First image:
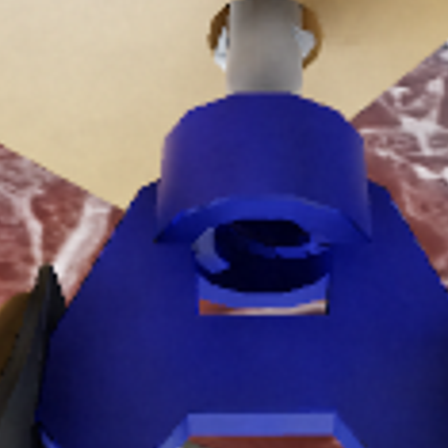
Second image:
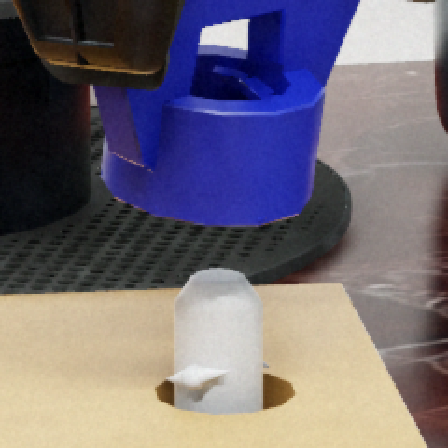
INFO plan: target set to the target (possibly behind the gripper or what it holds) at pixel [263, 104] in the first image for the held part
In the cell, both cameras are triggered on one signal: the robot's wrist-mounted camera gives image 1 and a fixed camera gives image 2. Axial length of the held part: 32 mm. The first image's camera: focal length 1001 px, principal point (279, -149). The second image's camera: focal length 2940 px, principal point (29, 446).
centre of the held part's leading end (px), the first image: (263, 150)
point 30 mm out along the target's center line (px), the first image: (259, 345)
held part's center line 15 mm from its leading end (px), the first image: (262, 284)
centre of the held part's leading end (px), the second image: (205, 190)
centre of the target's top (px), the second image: (217, 274)
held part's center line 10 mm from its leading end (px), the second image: (216, 98)
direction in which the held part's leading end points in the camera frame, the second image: [-0.08, 0.90, 0.43]
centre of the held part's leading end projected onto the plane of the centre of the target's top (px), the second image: (205, 270)
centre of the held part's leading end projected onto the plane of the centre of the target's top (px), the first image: (264, 93)
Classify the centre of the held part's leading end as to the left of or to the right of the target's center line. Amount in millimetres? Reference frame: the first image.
0.1 mm right
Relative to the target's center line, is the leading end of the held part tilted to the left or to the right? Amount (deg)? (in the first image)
0.4 degrees left
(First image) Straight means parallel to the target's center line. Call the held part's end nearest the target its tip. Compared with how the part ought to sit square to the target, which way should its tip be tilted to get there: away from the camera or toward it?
Away from the camera
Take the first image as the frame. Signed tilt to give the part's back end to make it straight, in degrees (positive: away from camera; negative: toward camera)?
-8.6°
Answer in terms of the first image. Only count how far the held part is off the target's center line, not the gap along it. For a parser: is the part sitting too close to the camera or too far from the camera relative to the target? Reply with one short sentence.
It is too close to the camera.
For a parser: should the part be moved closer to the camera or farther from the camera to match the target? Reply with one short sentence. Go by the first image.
It should be moved farther from the camera.
